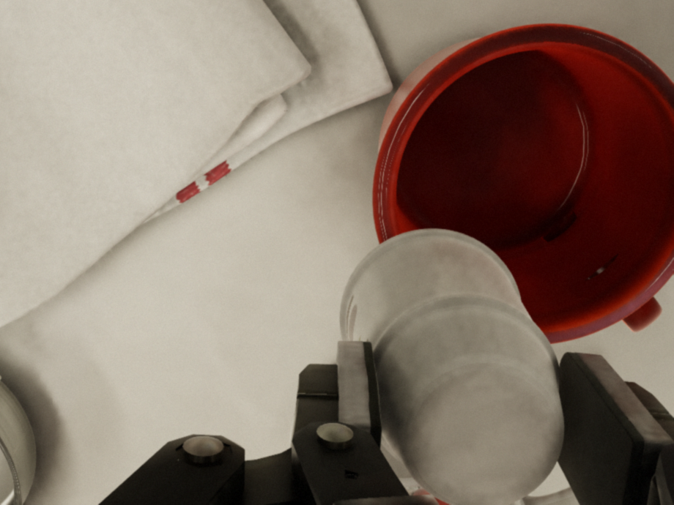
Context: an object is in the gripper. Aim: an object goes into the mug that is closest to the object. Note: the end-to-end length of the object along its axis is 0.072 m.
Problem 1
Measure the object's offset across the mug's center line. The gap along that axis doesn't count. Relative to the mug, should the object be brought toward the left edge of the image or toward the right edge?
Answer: It should be brought toward the right edge.

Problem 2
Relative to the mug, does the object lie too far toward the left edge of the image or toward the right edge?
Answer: It lies too far toward the left edge.

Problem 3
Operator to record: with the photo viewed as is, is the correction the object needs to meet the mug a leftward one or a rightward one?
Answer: Rightward

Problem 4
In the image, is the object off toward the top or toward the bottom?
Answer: Bottom

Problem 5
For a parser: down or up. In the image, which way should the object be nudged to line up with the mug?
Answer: up

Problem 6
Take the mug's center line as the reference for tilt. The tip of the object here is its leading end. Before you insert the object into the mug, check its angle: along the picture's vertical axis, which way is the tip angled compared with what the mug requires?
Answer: Down

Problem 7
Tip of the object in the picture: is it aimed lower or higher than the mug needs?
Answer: lower

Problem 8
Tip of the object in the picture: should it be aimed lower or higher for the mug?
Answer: higher
